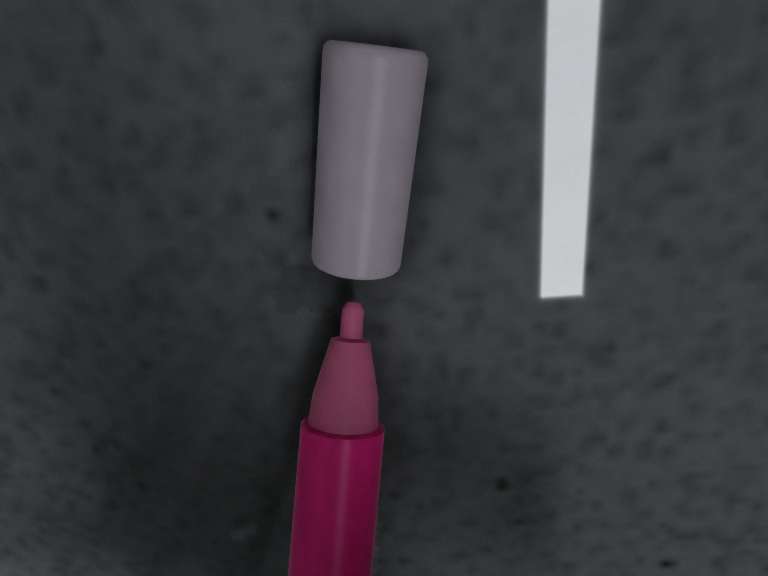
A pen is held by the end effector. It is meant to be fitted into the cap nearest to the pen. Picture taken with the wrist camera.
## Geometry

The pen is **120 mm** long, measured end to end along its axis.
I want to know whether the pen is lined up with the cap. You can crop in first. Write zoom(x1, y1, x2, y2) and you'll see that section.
zoom(240, 190, 490, 440)
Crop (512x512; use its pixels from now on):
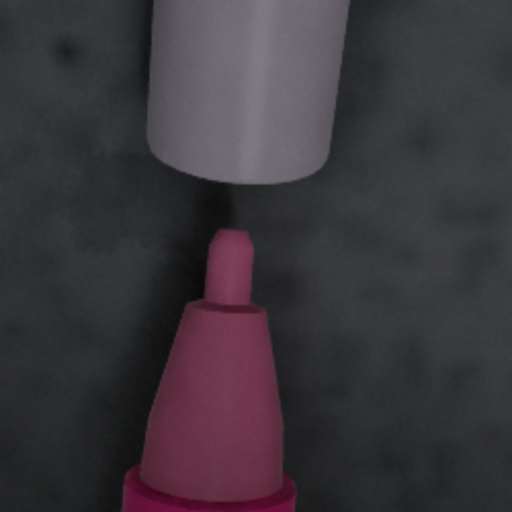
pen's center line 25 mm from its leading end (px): [209, 503]
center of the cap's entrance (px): [238, 146]
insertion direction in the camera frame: [0.11, -0.90, -0.42]
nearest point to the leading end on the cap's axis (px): [231, 219]
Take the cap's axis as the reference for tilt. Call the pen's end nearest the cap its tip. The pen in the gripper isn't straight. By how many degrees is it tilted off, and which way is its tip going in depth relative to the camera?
23°, tip away from the camera
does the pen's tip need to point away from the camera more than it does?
no
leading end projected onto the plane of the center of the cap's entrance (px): [240, 156]
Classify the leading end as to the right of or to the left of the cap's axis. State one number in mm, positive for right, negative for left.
0.3
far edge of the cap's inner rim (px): [240, 118]
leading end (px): [233, 230]
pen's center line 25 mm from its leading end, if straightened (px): [212, 451]
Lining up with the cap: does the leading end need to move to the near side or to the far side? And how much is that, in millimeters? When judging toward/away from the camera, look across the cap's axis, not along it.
far side, 2.2 mm
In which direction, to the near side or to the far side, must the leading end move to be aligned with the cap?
far side
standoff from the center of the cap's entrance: 7.2 mm
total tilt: 23 degrees
